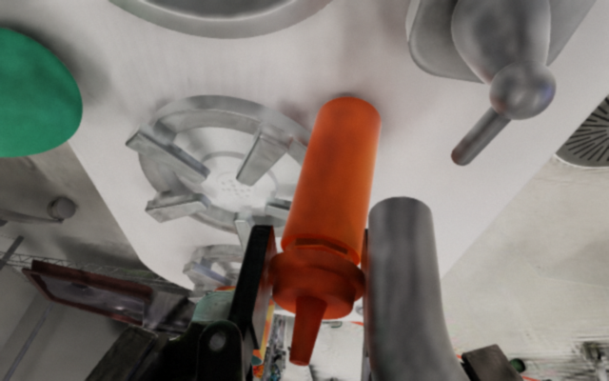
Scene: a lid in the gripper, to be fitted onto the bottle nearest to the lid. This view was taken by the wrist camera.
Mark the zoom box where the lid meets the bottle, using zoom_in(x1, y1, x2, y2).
zoom_in(180, 101, 460, 381)
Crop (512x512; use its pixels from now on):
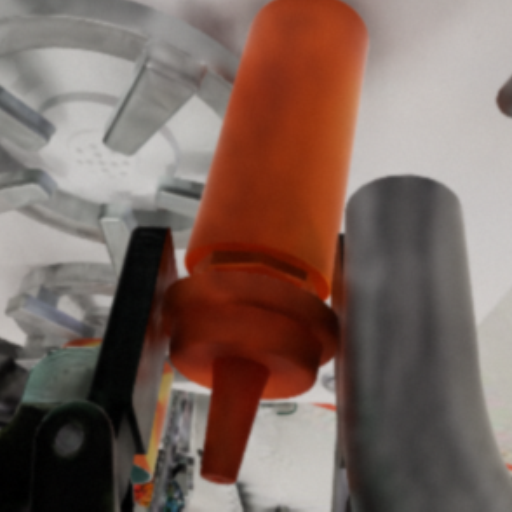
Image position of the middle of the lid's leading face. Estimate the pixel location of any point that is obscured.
(250, 313)
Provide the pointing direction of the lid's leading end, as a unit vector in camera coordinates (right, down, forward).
[0.15, -0.77, 0.62]
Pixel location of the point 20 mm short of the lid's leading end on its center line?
(236, 416)
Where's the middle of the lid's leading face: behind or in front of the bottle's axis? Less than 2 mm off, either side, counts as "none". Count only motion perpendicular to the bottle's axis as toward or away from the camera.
In front
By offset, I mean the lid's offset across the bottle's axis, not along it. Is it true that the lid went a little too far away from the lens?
No
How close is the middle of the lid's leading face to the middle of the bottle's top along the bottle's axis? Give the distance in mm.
13 mm
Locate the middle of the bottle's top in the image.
(252, 294)
